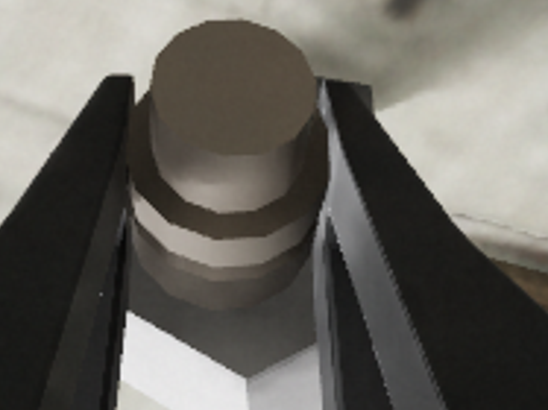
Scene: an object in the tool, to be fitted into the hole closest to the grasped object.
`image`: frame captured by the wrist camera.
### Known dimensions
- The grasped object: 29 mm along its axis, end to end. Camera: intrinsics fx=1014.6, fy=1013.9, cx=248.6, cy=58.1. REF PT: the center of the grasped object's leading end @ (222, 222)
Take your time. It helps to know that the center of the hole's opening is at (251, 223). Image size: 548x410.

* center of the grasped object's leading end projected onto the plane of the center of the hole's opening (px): (223, 240)
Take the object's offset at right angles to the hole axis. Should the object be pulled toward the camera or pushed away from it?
pushed
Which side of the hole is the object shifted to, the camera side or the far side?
The camera side, 2.2 mm.
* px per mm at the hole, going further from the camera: 7.0
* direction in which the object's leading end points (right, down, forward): [-0.07, 0.59, 0.81]
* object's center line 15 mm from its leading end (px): (228, 158)
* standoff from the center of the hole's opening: 4.0 mm
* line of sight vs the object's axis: 27°
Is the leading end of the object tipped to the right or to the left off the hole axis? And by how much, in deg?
5° left
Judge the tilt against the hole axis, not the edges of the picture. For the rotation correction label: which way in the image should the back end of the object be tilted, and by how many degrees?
Left, 5°
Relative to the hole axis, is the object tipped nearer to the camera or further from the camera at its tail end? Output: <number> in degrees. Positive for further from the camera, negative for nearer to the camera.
-6
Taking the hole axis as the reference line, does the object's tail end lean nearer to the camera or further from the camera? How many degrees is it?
6° nearer
